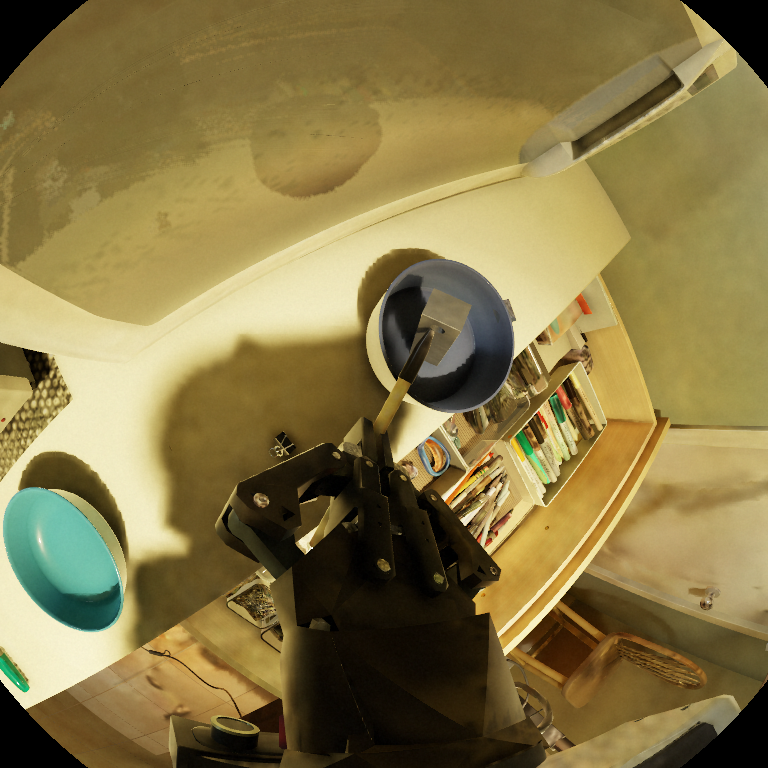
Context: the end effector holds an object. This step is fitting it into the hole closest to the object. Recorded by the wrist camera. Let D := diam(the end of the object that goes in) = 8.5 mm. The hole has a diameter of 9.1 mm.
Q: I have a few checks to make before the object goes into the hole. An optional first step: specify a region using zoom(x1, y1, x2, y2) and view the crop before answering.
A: zoom(370, 300, 470, 400)
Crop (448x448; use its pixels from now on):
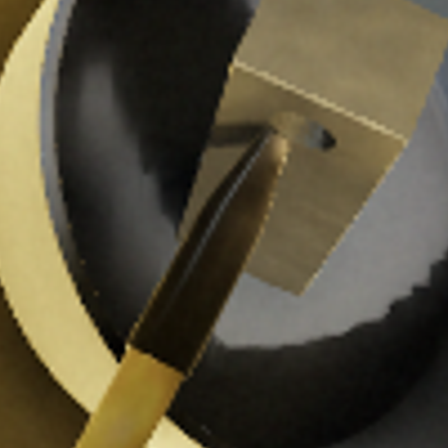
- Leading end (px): (276, 136)
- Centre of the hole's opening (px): (303, 131)
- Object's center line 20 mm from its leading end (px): (206, 268)
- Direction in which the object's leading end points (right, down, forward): [0.47, -0.88, 0.07]
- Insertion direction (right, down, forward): [0.42, -0.89, 0.19]
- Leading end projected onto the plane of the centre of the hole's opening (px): (280, 126)
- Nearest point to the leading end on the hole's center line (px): (299, 141)
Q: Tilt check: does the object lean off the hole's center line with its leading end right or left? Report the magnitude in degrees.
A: Right, 4°
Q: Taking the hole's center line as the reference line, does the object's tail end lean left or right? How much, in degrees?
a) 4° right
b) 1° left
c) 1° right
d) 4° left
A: d
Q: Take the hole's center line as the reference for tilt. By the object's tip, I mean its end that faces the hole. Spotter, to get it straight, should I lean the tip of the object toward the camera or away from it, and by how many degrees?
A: Away from the camera, 7°
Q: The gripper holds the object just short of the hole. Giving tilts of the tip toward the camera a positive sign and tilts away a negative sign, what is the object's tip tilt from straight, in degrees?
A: +7°
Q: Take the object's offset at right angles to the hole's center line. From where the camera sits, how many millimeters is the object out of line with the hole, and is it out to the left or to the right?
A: 3.1 mm, to the left
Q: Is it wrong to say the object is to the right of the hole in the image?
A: Yes
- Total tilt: 8°
